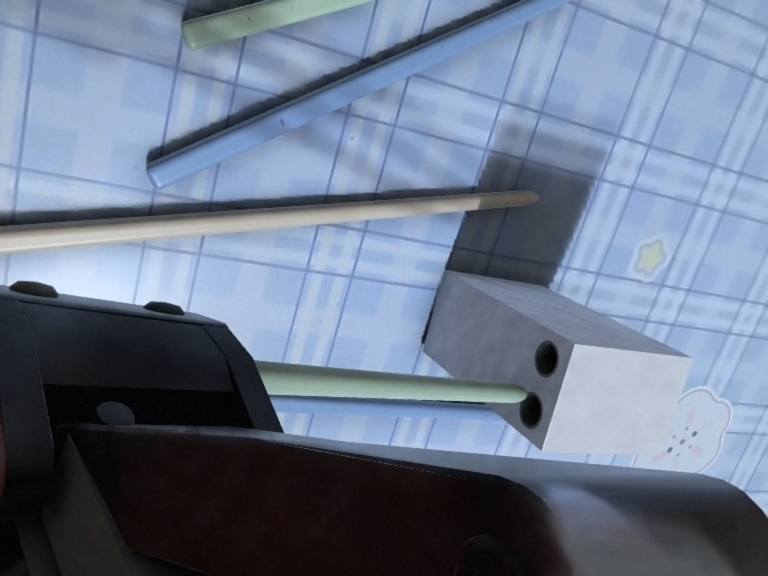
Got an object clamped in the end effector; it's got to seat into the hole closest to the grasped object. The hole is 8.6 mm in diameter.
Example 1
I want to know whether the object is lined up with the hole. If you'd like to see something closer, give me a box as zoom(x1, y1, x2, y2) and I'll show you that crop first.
zoom(420, 350, 540, 470)
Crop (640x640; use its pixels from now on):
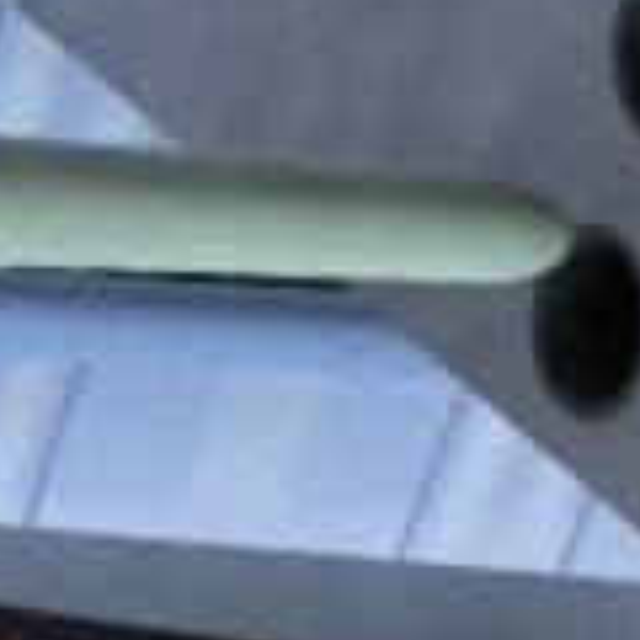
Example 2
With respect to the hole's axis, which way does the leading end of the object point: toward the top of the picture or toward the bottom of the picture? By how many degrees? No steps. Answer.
1° up
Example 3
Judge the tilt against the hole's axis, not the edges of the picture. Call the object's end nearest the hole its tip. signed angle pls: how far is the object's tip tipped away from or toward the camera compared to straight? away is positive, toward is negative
+17°
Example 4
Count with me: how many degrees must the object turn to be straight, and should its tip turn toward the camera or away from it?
17 degrees, toward the camera.
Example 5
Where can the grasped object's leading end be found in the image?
(562,235)
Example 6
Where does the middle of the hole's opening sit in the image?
(591,322)
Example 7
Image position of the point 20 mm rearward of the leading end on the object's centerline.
(325,220)
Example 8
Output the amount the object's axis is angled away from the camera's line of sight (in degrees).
35
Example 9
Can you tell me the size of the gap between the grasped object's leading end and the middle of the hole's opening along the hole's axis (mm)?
2.0
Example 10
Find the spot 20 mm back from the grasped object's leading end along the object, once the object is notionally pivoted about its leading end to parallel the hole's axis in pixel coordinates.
(242,210)
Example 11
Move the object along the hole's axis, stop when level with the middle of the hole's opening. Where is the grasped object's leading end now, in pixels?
(592,237)
